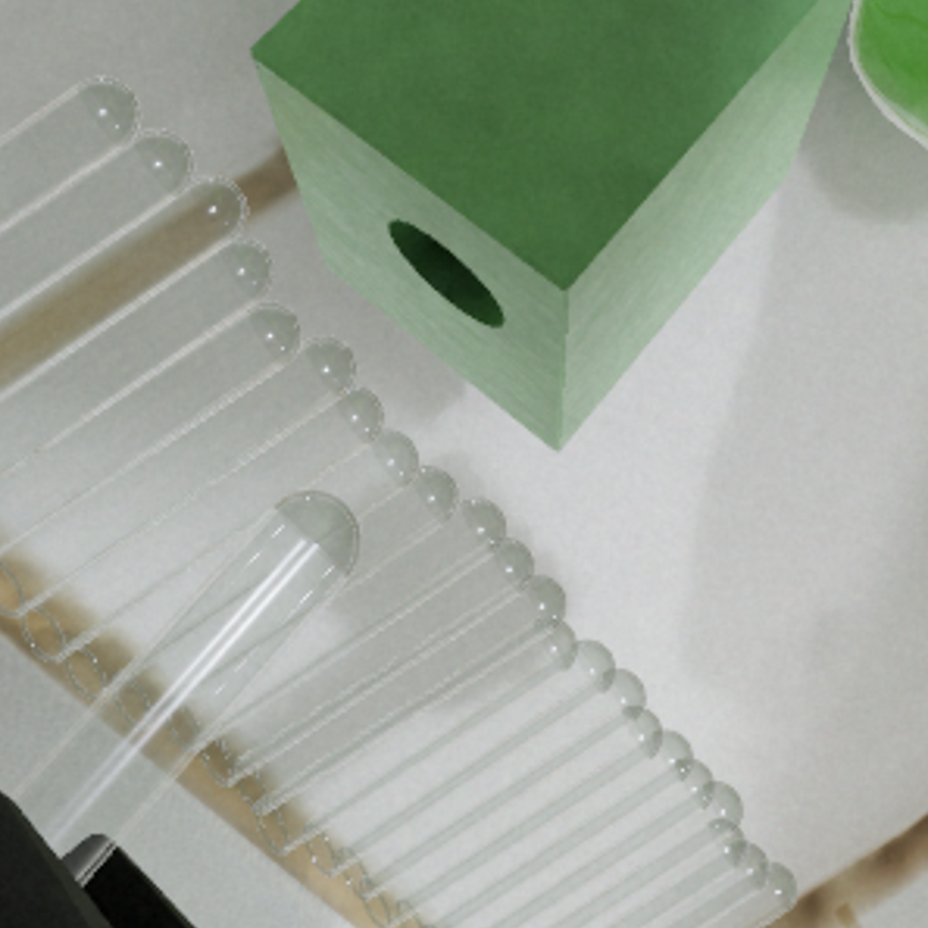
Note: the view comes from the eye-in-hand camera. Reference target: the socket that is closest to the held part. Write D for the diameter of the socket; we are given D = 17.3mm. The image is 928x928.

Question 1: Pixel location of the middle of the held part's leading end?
(345, 502)

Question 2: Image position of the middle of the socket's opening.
(445, 274)

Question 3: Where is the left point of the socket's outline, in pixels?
(388, 222)

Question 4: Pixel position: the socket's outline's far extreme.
(434, 289)

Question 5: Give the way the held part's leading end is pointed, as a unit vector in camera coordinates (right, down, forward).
[0.66, -0.69, 0.31]

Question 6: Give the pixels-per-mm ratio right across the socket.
8.9

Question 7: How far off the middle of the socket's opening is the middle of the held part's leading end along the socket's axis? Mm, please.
25 mm

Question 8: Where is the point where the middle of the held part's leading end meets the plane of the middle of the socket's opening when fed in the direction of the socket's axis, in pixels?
(493, 334)

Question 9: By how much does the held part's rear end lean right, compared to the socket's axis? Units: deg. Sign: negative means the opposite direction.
0

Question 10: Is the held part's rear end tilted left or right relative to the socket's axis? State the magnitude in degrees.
0°

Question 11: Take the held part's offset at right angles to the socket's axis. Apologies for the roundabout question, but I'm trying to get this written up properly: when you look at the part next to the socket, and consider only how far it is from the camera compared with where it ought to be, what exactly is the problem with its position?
It's too far from the camera

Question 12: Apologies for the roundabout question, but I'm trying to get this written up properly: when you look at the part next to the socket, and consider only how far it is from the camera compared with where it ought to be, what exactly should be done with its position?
Move it closer to the camera

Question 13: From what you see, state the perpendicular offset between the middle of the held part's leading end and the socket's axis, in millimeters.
10

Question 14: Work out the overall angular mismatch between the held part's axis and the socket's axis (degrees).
0
